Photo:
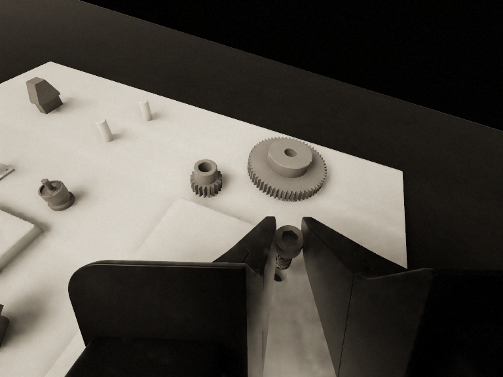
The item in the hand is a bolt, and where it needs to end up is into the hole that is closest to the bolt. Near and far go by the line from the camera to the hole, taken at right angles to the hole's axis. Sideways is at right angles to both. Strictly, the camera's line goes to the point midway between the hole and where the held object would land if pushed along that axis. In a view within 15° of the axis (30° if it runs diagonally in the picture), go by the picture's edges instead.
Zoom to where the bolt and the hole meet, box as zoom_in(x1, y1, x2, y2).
zoom_in(220, 220, 320, 320)
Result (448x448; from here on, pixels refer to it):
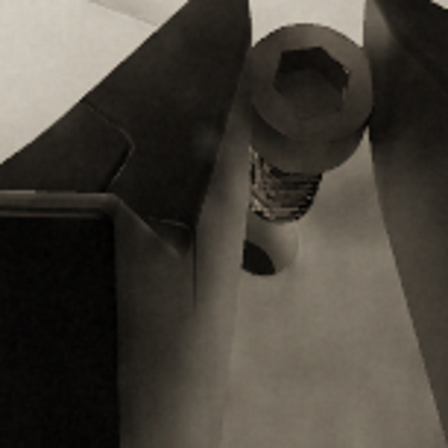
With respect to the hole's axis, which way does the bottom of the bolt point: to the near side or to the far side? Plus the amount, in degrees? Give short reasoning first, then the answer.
Bottom at [278, 189]
20 mm back along its center line: [300, 116]
If it were straight, that would be at [316, 112]
The difference has a component of 11.2 px to the near side
At about 8.67 px/mm, that's 11.2 / 8.67 = 1.3 mm
Its top leans asin(1.3 / 20) = 4° that way, so its bottom points to the far side
Final answer: 4° to the far side
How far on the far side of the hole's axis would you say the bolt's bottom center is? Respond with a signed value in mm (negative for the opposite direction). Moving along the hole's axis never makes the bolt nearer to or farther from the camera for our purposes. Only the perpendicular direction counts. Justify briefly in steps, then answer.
Bottom at [278, 189], hole at [261, 236]
Gap along the axis ≈ 8.9 mm
Pushed straight in, it lands at [264, 217]
Its miss has a component of 17.9 px to the far side
Scale that way ≈ 7.77 px/mm
Offset = 17.9 / 7.77 = 2.3 mm
Final answer: 2.3
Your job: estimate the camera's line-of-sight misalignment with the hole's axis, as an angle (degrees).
23
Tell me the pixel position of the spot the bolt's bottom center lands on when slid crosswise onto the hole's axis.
[275, 209]
